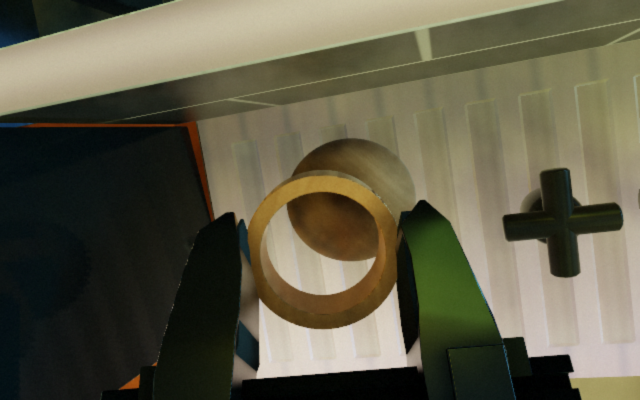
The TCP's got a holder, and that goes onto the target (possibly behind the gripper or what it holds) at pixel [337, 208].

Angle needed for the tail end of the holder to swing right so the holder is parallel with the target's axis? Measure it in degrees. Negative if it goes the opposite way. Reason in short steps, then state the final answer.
Leading end at (322, 240)
10 mm back along its center line: (322, 249)
If it were straight, that would be at (314, 248)
The difference has a component of 8.2 px right
At about 3.64 px/mm, that's 8.2 / 3.64 = 2.3 mm
Its tail end leans asin(2.3 / 10) = 13° that way, so its leading end points left
Final answer: -13
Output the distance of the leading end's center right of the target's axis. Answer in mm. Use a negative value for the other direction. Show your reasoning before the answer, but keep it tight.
Leading end at (322, 240), target at (337, 208)
Gap along the axis ≈ 4.6 mm
Pushed straight on, it lands at (326, 237)
Its miss has a component of 11.4 px left
Scale that way ≈ 3.34 px/mm
Offset = 11.4 / 3.34 = 3.4 mm
Final answer: -3.4
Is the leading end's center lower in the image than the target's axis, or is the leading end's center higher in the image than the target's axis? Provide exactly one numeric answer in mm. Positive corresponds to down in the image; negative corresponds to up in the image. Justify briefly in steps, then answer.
Leading end at (322, 240), target at (337, 208)
Gap along the axis ≈ 4.6 mm
Pushed straight on, it lands at (326, 237)
Its miss has a component of 29.6 px down in the image
Scale that way ≈ 3.35 px/mm
Offset = 29.6 / 3.35 = 8.8 mm
Final answer: 8.8
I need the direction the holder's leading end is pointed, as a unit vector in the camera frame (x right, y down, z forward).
[0.00, -0.14, 0.99]
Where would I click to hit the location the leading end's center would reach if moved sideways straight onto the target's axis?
(334, 210)
